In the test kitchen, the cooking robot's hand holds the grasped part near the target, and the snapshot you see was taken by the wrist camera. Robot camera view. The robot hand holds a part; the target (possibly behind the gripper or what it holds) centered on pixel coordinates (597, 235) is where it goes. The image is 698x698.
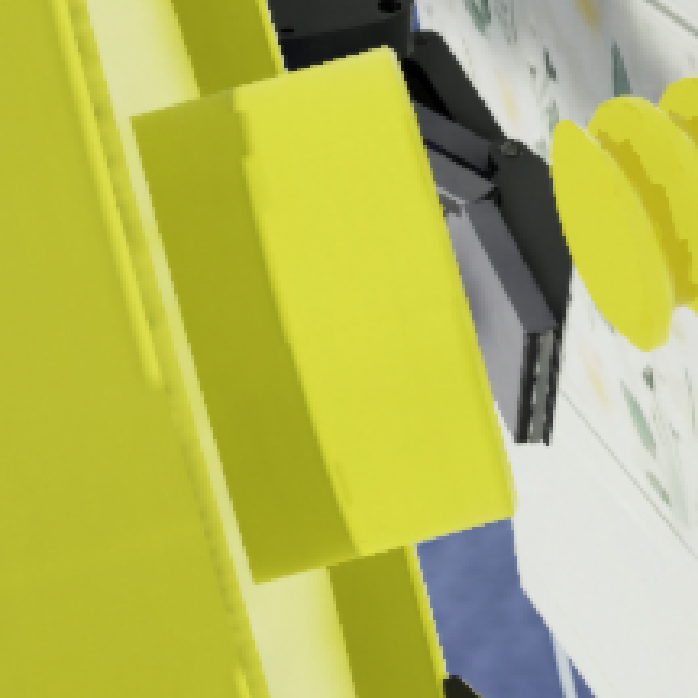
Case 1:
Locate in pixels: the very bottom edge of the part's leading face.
(520, 512)

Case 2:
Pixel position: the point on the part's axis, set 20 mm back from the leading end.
(230, 339)

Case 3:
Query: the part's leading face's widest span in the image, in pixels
484 px

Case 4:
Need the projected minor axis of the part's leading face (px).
11 px

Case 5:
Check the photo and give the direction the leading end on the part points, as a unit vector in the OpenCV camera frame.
[0.96, -0.26, -0.04]

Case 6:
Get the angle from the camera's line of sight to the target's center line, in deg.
73 degrees

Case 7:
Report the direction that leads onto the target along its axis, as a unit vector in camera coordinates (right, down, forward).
[0.94, -0.28, 0.17]

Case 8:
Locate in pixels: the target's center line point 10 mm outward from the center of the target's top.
(489, 269)

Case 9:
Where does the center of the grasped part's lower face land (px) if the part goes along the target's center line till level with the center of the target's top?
(597, 234)

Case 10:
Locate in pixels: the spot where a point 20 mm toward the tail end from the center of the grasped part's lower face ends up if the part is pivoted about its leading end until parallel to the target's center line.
(233, 347)

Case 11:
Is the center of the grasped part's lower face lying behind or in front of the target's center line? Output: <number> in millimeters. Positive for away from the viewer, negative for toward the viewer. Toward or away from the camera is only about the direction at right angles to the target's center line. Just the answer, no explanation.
-0.1

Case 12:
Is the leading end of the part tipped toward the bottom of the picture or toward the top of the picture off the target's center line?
down

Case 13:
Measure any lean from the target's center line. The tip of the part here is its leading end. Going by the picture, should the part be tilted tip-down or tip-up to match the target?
tip-up

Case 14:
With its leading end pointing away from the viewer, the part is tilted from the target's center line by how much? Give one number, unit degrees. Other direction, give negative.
-12

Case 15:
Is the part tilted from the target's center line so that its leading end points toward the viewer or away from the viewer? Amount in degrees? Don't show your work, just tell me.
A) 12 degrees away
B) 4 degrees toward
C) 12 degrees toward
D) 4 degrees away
C
